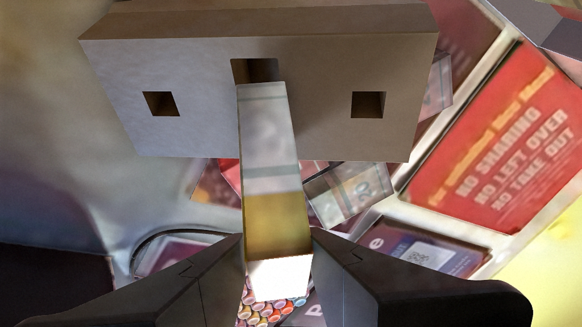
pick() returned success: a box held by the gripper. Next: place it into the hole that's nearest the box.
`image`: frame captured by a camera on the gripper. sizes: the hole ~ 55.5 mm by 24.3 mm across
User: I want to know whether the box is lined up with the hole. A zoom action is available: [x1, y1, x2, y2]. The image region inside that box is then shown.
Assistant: [60, 17, 370, 327]
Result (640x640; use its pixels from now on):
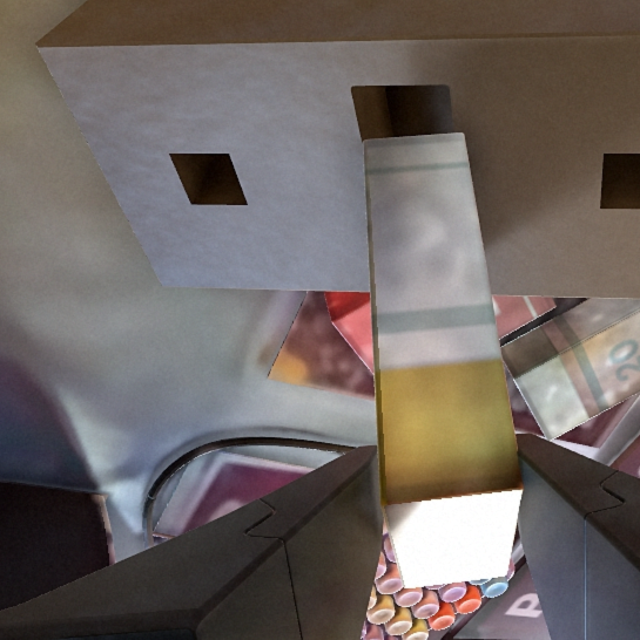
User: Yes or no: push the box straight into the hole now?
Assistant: No. Swing the box's rear end 16° left and 6° toward the camera, pivoting on its leading end. Twist it 5° counterclockwise, as seen from its rear end. Shift the box 3.7 mm left and 1.8 mm toward the camera. Then guide it straight in.
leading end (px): (419, 215)
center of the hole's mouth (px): (414, 181)
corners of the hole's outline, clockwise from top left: (349, 85), (449, 84), (467, 259), (386, 258)
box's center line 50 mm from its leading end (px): (437, 385)
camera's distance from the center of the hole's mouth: 19.4 cm
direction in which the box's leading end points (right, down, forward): [-0.12, -0.81, 0.57]
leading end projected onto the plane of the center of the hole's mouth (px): (426, 190)
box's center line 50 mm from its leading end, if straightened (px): (379, 363)
